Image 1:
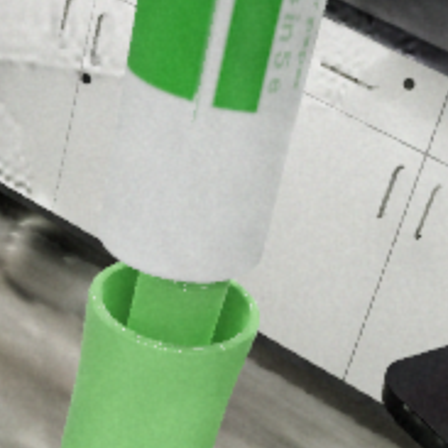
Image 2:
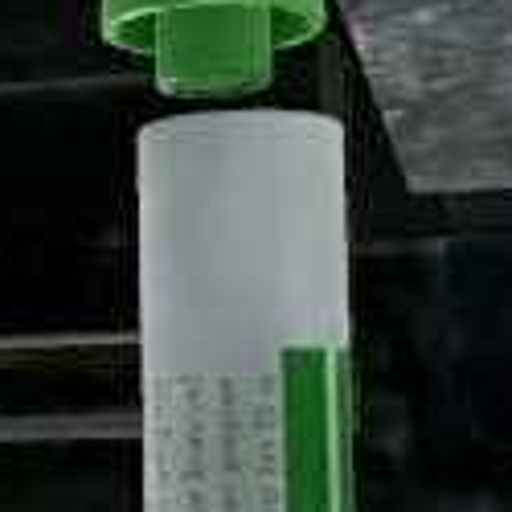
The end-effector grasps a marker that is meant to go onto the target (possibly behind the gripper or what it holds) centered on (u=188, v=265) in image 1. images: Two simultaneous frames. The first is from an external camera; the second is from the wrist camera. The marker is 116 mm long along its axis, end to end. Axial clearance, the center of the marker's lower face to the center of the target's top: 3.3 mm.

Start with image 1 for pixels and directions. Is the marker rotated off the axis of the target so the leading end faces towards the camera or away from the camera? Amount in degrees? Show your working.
Leading end at (182, 245)
20 mm back along its center line: (218, 70)
If it were straight, that would be at (228, 76)
The difference has a component of 2.6 px away from the camera
At about 3.32 px/mm, that's 2.6 / 3.32 = 0.8 mm
Its back end leans asin(0.8 / 20) = 2° that way, so its leading end points towards the camera
Answer: towards, 2°
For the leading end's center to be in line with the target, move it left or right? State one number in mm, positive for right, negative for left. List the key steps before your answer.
Leading end at (182, 245), target at (188, 265)
Gap along the axis ≈ 3.3 mm
Pushed straight on, it lands at (175, 270)
Its miss has a component of 11.5 px left
Scale that way ≈ 9.53 px/mm
Offset = 11.5 / 9.53 = 1.2 mm
Answer: 1.2
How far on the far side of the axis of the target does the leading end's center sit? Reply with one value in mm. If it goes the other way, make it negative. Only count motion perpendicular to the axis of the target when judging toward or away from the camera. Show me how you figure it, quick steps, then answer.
Image 1: leading end at (182, 245), target at (188, 265)
Image 2: leading end at (239, 124), target at (213, 86)
Let g be the gap along the axis, d the offset away from image 1's camera, and s the offset to the right in image 1
s ≈ -1.2 mm
In image 1 it looks 2.0 mm out along the axis: 0.86 g + 0.51 d = 2.0
In image 2 it looks 2.0 mm across the axis (right is positive): -0.77 d - 0.64 s = 2.0
Solving: g = 3.3 mm, d = -1.6 mm
Answer: -1.6
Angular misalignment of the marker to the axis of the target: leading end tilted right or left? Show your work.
Leading end at (182, 245)
20 mm back along its center line: (218, 70)
If it were straight, that would be at (228, 76)
The difference has a component of 10.5 px left
At about 10.53 px/mm, that's 10.5 / 10.53 = 1.0 mm
Its back end leans asin(1.0 / 20) = 3° that way, so its leading end points right
Answer: right
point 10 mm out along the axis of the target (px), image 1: (210, 187)
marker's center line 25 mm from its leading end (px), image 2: (246, 424)
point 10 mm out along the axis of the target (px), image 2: (216, 205)
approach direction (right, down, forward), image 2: [-0.01, -1.00, 0.09]
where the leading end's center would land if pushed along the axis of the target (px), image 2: (238, 85)
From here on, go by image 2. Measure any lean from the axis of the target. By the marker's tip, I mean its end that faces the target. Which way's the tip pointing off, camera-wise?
Toward the camera.
